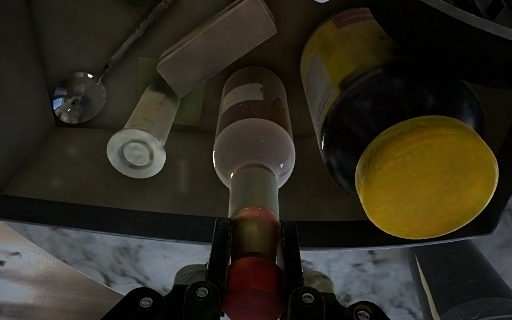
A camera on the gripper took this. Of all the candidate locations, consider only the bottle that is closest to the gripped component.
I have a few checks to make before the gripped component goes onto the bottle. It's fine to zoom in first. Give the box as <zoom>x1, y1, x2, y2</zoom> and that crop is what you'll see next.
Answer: <zoom>200, 210, 300, 310</zoom>
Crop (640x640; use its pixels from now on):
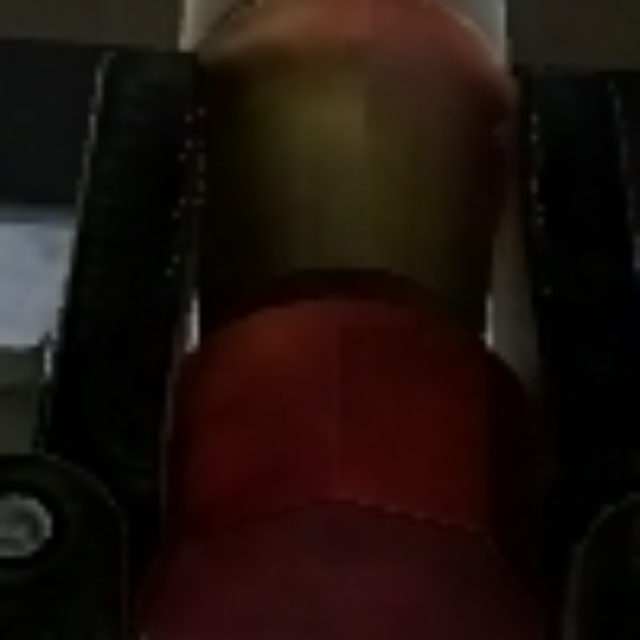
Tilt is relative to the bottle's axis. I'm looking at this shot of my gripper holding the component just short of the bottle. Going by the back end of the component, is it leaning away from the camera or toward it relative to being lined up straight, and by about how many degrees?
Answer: Away from the camera, 3°
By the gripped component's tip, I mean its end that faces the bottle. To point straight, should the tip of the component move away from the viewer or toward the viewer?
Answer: away
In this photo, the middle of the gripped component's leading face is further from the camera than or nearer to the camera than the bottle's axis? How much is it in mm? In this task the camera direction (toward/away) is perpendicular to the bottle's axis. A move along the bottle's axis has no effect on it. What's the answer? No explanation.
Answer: 0 mm
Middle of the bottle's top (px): [342, 368]
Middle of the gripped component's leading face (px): [346, 427]
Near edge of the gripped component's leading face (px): [346, 297]
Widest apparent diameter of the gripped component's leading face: 373 px
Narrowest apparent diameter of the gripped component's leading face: 244 px
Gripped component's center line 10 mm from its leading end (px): [342, 562]
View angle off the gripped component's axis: 51°
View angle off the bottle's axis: 47°
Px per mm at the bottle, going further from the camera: 10.9
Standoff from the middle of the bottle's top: 5 mm
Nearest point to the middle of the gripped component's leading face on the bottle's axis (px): [341, 428]
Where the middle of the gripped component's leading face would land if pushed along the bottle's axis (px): [346, 367]
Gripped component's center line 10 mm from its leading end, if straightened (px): [345, 557]
